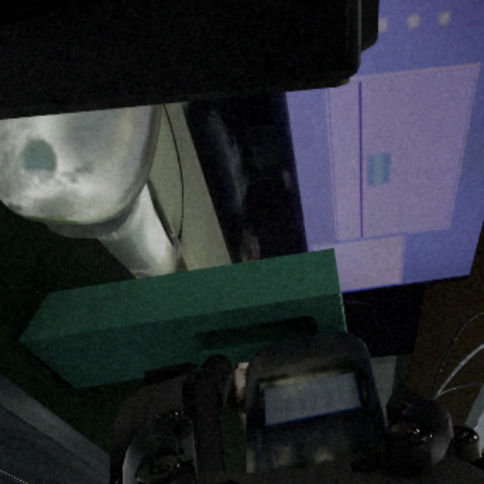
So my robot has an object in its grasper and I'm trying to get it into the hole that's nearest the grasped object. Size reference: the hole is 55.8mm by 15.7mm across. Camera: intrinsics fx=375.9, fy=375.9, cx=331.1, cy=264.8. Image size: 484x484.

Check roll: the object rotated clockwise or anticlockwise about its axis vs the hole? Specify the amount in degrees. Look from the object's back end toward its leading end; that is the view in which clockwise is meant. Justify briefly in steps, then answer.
Across its leading end, its midline runs from (262, 349) to (347, 332)
Matched to the hole, that would run from (262, 349) to (347, 333)
So it's rolled about 0°
Answer: 0°
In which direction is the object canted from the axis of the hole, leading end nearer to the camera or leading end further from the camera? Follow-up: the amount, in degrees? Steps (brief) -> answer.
If it were straight, the object would be seen about 54° from end-on
It's seen about 62° from end-on
Its back end leans 62 - 54 = 8° further from the camera, so its leading end points nearer to the camera
Answer: nearer, 8°
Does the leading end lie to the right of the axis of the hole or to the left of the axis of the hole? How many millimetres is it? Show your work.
Leading end at (305, 341), hole at (256, 335)
Gap along the axis ≈ 3.5 mm
Pushed straight in, it lands at (304, 334)
Its miss has a component of 48.8 px to the right
Scale that way ≈ 2.23 px/mm
Offset = 48.8 / 2.23 = 21.9 mm
Answer: right, 21.9 mm
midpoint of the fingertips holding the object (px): (312, 419)
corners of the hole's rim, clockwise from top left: (188, 334), (314, 314), (320, 336), (201, 354)
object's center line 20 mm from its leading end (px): (310, 384)
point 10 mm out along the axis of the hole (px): (254, 354)
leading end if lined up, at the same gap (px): (255, 341)
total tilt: 9°
